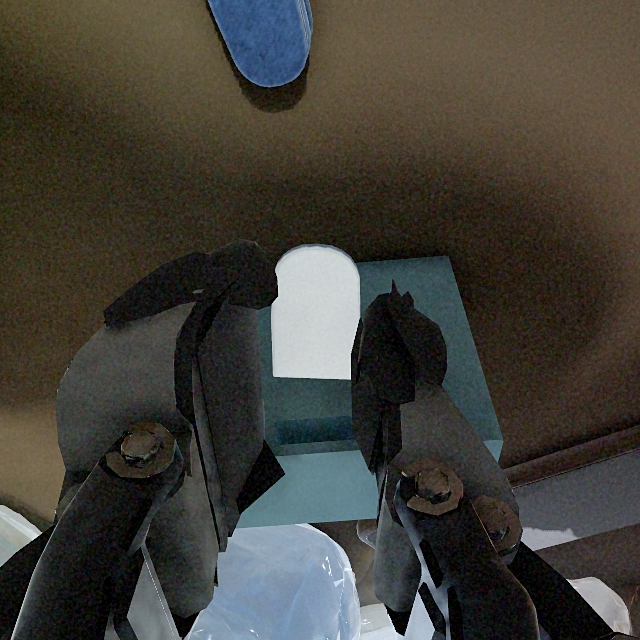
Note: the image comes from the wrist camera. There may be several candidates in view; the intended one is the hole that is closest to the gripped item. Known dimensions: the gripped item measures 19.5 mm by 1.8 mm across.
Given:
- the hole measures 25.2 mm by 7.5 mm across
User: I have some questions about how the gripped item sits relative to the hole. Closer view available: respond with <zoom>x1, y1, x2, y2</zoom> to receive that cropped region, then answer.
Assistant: <zoom>170, 210, 460, 500</zoom>
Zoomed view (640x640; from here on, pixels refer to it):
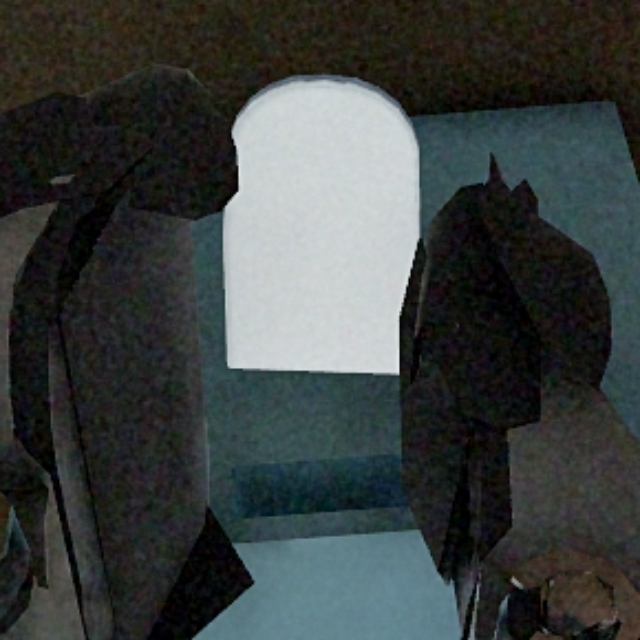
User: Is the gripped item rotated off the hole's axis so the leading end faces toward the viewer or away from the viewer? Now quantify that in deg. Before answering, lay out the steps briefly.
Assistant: If it were straight, the gripped item would be seen about 39° from end-on
It's seen about 43° from end-on
Its back end leans 43 - 39 = 4° away from the viewer, so its leading end points toward the viewer
Answer: Toward, 4°
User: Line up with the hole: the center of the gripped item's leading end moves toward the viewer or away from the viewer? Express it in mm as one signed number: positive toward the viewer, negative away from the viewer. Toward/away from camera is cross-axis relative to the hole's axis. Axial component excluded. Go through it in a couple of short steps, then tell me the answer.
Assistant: Leading end at (319, 366), hole at (336, 484)
Gap along the axis ≈ 22.7 mm
Pushed straight in, it lands at (333, 486)
Its miss has a component of 1.8 px toward the viewer
Scale that way ≈ 7.09 px/mm
Offset = 1.8 / 7.09 = 0.3 mm
Answer: -0.3
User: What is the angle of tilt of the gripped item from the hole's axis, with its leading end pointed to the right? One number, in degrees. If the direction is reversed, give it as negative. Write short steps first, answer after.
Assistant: Leading end at (319, 366)
30 mm back along its center line: (323, 141)
If it were straight, that would be at (294, 158)
The difference has a component of 31.3 px to the right
At about 10.98 px/mm, that's 31.3 / 10.98 = 2.9 mm
Its back end leans asin(2.9 / 30) = 6° that way, so its leading end points to the left
Answer: -6
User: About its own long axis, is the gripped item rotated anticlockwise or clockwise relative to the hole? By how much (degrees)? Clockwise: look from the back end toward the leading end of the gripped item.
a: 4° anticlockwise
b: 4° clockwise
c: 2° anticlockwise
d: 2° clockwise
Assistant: b
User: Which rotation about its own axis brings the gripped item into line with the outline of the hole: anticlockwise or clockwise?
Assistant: Anticlockwise
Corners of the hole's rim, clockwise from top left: (231, 466), (438, 450), (445, 503), (230, 519)
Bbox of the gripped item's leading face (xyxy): [227, 357, 410, 375]
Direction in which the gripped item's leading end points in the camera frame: [-0.02, 0.75, 0.66]
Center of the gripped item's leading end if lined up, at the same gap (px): (322, 364)
